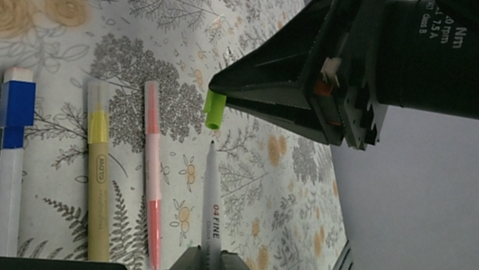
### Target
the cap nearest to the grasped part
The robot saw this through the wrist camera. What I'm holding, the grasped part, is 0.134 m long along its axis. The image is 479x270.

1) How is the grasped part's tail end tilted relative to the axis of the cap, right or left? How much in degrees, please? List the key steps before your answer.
Leading end at [212, 140]
50 mm back along its center line: [211, 220]
If it were straight, that would be at [195, 222]
The difference has a component of 14.5 px right
At about 1.84 px/mm, that's 14.5 / 1.84 = 7.9 mm
Its tail end leans asin(7.9 / 50) = 9° that way, so its leading end points left
Answer: Right, 9 degrees
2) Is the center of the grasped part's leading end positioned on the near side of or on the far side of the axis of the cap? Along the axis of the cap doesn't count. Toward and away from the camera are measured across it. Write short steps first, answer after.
Leading end at [212, 140], cap at [212, 126]
Gap along the axis ≈ 11.2 mm
Pushed straight in, it lands at [215, 125]
Its miss has a component of 1.8 px to the near side
Scale that way ≈ 0.65 px/mm
Offset = 1.8 / 0.65 = 2.8 mm
Answer: Near side
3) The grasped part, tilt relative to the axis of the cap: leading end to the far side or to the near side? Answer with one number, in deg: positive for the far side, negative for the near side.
10
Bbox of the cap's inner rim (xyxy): [206, 123, 218, 129]
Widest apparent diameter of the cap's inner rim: 12 px
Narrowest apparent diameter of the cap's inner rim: 5 px
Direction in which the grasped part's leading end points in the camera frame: [0.04, -0.71, 0.70]
